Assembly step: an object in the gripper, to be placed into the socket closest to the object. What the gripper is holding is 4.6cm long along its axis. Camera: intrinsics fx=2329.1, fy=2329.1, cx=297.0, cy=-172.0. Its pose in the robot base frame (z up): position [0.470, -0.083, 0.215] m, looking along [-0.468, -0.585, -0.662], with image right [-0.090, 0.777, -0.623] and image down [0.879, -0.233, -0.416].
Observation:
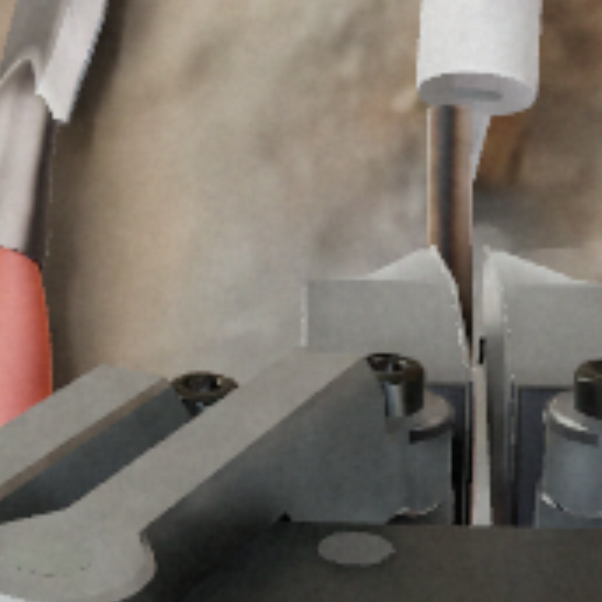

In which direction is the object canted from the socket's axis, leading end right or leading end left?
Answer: left
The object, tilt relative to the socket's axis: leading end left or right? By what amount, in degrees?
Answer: left, 4°
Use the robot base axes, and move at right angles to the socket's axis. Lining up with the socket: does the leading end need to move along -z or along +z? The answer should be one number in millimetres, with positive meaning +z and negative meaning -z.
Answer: -5.4
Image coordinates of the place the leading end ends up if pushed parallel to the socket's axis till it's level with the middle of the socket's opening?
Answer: (451, 75)
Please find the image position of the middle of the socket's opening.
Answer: (476, 94)
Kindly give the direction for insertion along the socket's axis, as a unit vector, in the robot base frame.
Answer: [-1.00, 0.00, 0.00]
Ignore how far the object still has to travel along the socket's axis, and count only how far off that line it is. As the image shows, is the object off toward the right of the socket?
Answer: No
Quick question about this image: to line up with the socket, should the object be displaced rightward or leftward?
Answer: It should be displaced rightward.
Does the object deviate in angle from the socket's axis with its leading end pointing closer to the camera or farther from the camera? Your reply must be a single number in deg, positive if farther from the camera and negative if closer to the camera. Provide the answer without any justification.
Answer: 1
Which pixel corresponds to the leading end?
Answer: (449, 107)
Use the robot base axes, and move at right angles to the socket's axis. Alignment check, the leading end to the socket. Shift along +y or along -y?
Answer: -y
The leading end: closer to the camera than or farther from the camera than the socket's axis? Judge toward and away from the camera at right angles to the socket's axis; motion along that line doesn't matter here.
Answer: closer
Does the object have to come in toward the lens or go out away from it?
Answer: out
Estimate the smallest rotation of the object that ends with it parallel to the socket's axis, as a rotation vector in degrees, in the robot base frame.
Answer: [0, -2, -4]
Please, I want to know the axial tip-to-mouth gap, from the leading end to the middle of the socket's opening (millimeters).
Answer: 3.5 mm
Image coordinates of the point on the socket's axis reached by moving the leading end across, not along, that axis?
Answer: (474, 126)
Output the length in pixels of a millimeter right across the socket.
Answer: 9.6
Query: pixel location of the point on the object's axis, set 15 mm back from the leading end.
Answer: (451, 249)
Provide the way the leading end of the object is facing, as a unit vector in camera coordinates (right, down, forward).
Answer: [0.02, -0.88, 0.48]
